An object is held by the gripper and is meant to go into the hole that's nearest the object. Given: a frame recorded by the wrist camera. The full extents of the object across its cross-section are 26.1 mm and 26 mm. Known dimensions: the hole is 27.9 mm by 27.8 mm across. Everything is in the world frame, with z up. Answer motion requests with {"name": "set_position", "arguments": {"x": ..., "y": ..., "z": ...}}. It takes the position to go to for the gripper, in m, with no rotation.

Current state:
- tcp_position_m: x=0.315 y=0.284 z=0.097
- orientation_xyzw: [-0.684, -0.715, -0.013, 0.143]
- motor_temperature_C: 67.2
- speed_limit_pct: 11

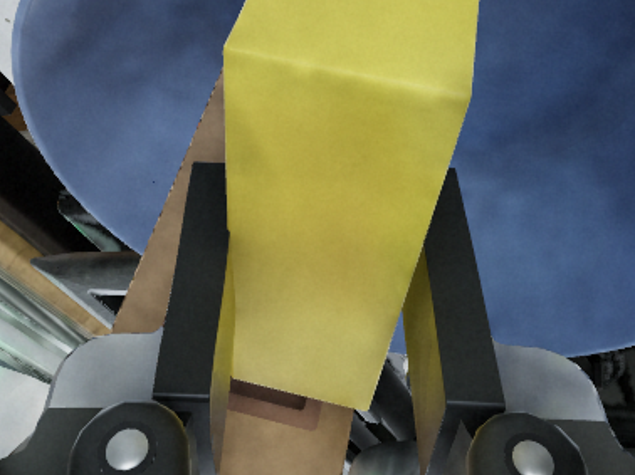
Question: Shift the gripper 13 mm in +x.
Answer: {"name": "set_position", "arguments": {"x": 0.328, "y": 0.284, "z": 0.097}}

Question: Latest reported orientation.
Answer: [-0.684, -0.715, -0.013, 0.143]
